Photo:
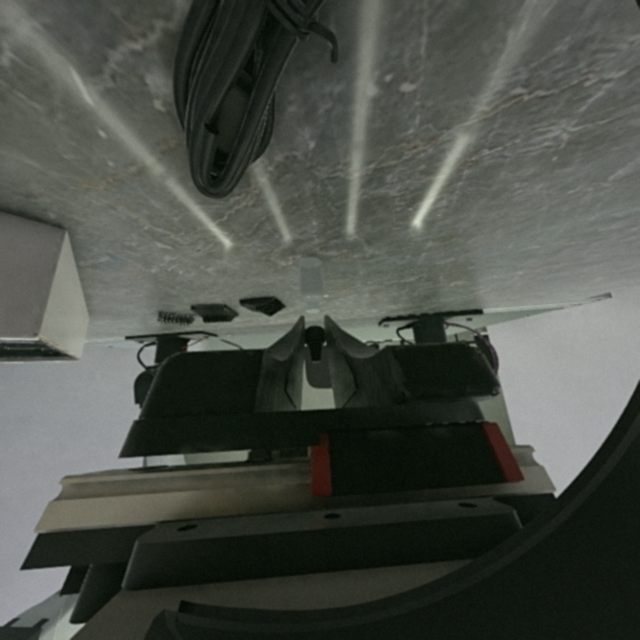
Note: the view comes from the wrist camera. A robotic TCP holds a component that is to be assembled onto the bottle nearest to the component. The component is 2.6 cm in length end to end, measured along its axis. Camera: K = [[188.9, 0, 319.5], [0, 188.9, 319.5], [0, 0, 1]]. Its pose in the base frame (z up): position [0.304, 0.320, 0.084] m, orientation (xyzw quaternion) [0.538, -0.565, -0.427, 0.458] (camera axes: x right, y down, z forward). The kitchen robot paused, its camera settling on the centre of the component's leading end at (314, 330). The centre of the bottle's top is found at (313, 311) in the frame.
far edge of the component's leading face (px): (314, 334)
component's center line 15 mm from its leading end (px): (315, 348)
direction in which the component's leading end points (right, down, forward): [-0.07, -0.84, 0.54]
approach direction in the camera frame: [-0.06, -0.97, 0.22]
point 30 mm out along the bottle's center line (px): (315, 348)
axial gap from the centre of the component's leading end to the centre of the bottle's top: 16.4 mm
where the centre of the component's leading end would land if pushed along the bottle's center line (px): (313, 309)

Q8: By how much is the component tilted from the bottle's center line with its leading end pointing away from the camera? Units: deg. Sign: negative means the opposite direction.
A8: 20

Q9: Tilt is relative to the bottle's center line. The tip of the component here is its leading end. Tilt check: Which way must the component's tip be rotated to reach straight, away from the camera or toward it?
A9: The tip must be rotated 20° toward the camera.

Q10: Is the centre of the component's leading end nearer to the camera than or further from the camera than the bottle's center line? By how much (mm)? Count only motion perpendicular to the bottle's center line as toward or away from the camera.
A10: Can't tell exactly from this view: probably between 14.0 mm nearer and 0.0 mm. A closer look or another angle would help.

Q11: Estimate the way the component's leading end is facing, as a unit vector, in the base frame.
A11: [-0.34, 0.02, -0.94]

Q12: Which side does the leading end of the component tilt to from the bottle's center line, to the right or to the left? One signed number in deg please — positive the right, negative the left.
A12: 0

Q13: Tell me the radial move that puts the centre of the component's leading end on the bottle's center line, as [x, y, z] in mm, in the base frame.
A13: [-4.1, 0.3, 0.0]

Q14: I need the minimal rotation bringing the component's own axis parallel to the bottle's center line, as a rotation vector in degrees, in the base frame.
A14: [-1, -20, 0]
